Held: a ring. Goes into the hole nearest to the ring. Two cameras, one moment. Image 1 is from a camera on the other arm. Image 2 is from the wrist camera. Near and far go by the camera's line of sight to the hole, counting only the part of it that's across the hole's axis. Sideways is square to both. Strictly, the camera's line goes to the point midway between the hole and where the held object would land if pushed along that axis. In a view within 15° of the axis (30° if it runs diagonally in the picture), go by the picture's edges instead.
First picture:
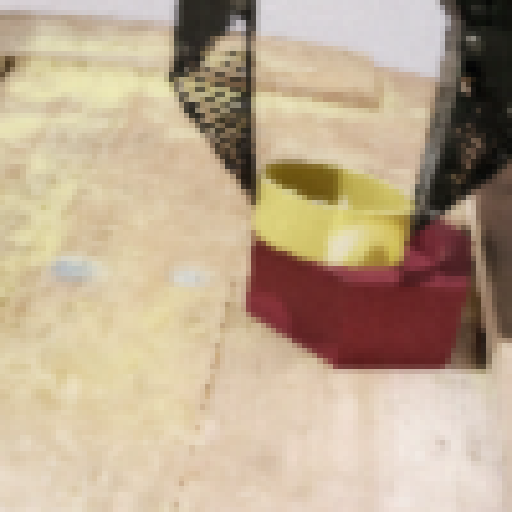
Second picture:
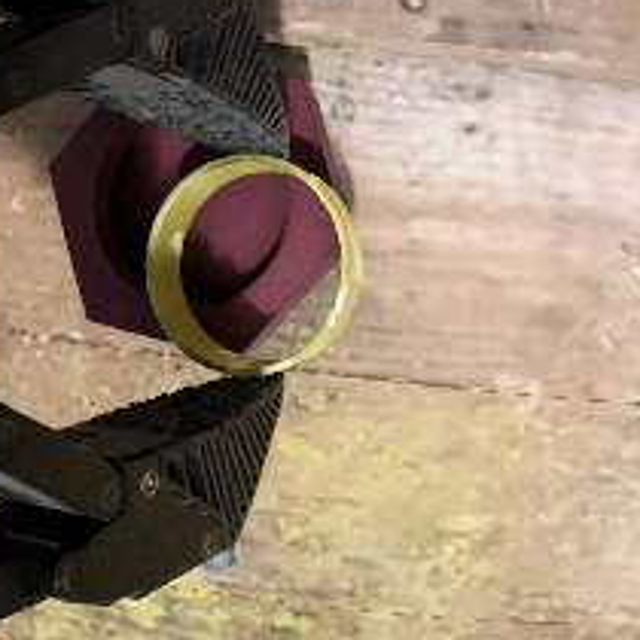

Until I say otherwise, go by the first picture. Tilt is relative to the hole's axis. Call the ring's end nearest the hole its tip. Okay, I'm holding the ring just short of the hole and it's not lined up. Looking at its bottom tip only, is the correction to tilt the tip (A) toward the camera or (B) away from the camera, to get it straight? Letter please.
B
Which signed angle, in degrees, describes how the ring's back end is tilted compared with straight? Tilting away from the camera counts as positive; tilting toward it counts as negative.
+4°
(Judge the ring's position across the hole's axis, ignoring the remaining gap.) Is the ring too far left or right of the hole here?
left
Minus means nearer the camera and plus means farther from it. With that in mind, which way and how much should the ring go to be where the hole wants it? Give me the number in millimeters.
+24.4 mm
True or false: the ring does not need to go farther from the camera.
False
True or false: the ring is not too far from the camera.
True
